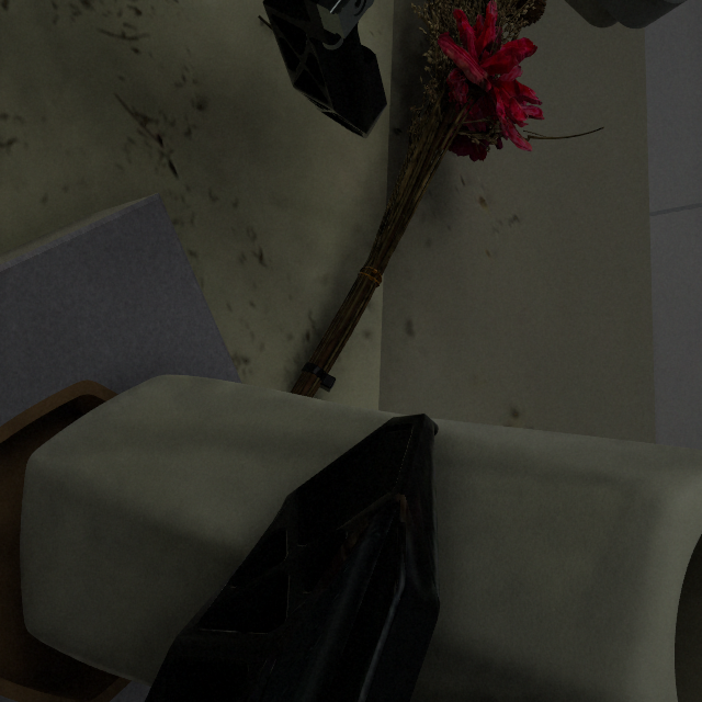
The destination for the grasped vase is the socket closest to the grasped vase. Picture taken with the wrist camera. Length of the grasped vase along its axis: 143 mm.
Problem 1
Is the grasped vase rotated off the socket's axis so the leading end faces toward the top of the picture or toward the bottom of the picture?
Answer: up
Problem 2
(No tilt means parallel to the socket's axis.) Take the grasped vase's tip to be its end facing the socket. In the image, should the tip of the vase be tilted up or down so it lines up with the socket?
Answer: down
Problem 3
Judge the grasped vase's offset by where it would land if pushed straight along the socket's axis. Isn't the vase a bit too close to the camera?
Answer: No
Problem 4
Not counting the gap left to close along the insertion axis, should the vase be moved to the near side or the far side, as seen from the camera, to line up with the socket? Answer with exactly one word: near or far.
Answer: near
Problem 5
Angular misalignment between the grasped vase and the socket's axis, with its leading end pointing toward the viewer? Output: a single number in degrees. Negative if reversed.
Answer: -10
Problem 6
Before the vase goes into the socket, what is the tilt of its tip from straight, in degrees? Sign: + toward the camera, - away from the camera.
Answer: -10°
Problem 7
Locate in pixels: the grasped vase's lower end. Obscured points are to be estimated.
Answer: x=158, y=526
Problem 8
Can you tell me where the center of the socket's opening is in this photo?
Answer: x=88, y=544
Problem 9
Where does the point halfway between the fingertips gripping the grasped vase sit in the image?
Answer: x=522, y=525
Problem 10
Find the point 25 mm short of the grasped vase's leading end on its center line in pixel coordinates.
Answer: x=211, y=537
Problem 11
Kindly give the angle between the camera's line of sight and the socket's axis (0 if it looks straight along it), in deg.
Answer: 35
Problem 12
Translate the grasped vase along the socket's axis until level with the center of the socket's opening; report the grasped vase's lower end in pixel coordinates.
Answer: x=111, y=523
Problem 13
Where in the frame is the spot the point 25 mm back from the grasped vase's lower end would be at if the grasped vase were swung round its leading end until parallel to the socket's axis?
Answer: x=227, y=532
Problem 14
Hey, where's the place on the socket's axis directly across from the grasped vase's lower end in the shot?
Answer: x=135, y=549
